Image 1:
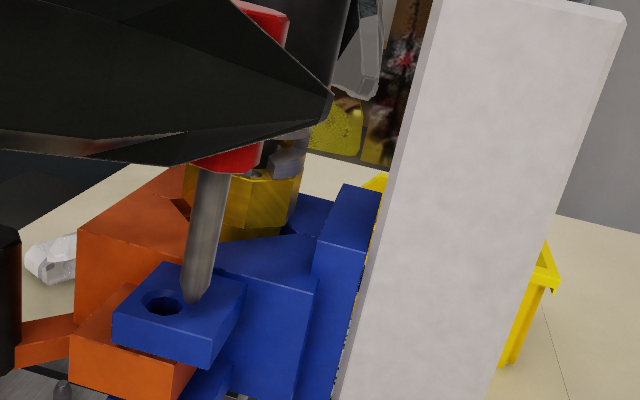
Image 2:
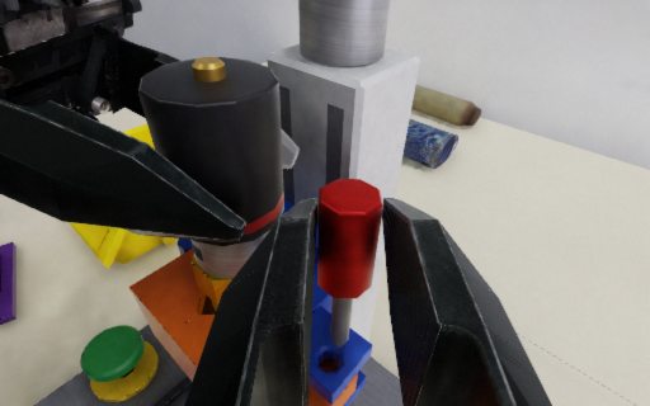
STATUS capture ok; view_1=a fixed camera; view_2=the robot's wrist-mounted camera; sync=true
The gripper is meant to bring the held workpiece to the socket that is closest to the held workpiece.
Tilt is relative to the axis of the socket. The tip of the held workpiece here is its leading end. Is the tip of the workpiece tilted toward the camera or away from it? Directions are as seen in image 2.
toward
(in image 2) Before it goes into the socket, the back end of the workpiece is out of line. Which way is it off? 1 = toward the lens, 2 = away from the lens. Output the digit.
2
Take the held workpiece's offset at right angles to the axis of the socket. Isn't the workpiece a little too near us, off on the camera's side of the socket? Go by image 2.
No
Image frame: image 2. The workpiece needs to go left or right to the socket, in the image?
Left
